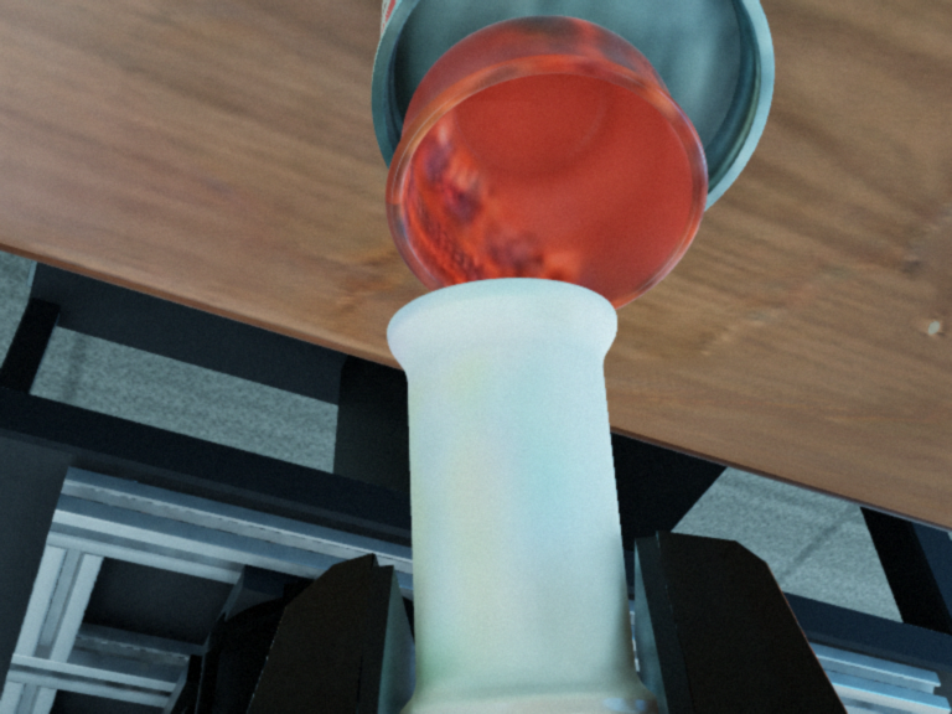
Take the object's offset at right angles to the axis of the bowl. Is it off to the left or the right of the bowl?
left
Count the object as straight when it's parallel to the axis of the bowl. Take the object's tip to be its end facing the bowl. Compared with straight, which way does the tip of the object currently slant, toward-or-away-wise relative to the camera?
Toward the camera
